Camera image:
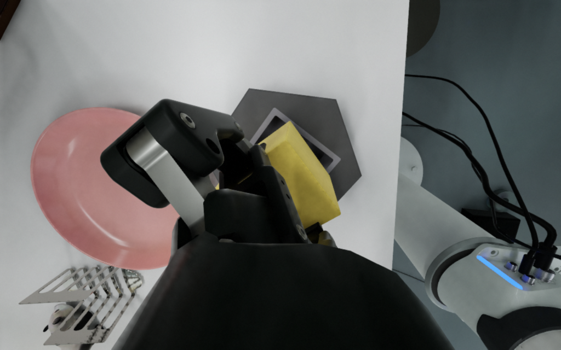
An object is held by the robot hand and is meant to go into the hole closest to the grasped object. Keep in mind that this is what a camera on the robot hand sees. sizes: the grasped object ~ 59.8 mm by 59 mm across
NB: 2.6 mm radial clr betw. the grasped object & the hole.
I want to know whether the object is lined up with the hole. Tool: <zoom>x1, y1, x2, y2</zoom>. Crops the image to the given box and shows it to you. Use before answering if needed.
<zoom>190, 70, 350, 230</zoom>
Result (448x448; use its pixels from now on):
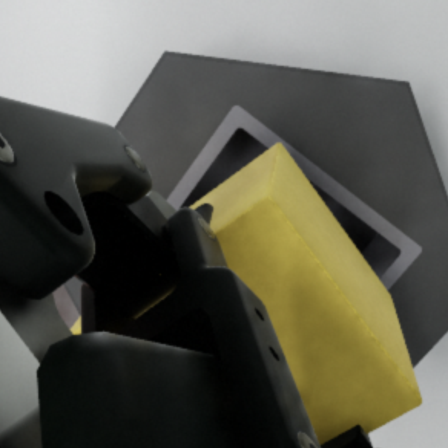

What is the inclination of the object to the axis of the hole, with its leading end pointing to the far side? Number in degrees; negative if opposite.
-4

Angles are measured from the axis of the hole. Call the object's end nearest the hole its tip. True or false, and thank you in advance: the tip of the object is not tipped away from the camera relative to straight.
True

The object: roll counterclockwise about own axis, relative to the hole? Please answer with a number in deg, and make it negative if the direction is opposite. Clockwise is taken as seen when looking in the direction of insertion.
-17

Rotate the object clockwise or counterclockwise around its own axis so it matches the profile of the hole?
Counterclockwise

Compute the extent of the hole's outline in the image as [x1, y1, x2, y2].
[123, 125, 403, 393]

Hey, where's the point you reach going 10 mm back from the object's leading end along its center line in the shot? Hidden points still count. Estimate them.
(257,286)

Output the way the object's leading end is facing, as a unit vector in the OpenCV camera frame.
[0.07, -0.39, 0.92]

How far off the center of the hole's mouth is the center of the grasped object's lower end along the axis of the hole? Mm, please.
7.8 mm

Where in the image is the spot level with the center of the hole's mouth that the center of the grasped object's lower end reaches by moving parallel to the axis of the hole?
(260,267)
